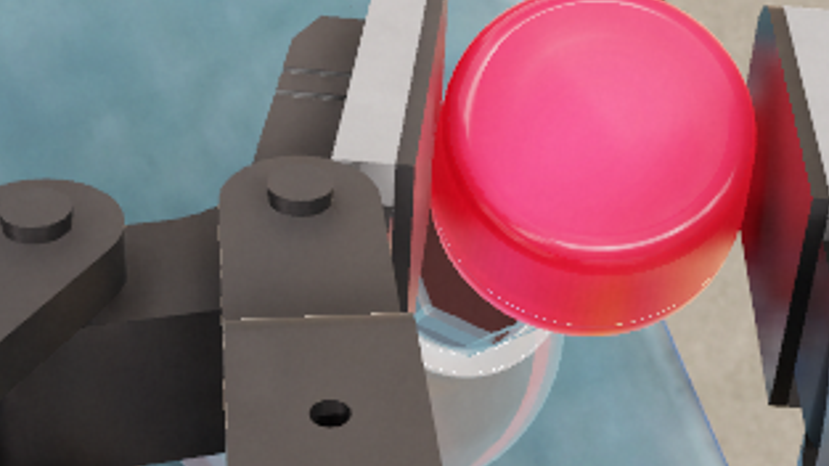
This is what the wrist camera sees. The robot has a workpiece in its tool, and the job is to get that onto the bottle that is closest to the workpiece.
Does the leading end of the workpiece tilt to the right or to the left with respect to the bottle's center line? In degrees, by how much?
Right, 11.8°
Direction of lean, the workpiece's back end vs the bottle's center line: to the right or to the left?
Left
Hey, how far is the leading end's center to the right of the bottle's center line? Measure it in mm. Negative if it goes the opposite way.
-5.3
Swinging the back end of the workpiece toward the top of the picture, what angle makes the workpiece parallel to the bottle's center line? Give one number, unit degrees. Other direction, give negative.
-9.9
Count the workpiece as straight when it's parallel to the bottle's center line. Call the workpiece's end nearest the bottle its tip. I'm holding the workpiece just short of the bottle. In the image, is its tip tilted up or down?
Down
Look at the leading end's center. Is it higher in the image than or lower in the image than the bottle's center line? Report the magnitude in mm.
Lower, 5.3 mm
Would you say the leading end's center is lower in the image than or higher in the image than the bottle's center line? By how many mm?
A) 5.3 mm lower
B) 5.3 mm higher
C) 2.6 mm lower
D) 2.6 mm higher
A
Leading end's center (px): (586, 188)
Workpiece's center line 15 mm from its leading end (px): (599, 127)
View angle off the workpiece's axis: 23.1°
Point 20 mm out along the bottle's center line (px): (530, 220)
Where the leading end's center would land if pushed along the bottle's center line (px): (453, 284)
